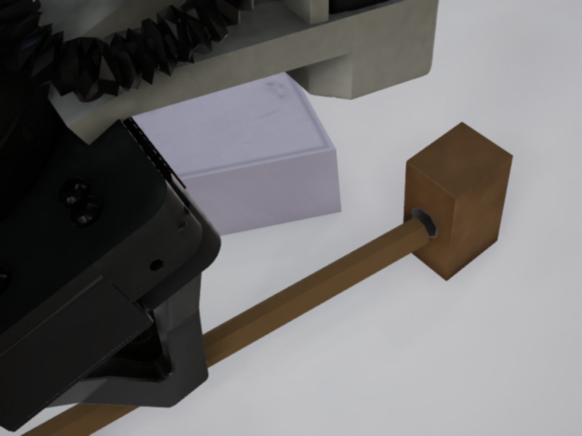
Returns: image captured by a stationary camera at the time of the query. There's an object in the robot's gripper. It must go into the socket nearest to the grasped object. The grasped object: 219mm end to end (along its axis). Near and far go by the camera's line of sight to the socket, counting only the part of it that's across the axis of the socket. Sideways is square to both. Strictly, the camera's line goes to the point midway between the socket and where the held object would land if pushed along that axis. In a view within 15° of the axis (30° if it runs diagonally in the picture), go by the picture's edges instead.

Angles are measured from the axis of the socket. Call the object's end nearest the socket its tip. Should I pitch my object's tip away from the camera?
Yes.
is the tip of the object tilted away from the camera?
no
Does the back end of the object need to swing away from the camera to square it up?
No
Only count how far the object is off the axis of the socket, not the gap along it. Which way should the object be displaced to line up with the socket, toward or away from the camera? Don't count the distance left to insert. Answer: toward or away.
toward
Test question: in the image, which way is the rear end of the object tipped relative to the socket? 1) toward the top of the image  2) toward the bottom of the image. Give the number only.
1
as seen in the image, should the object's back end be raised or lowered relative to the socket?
it should be lowered.
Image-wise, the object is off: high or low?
Low
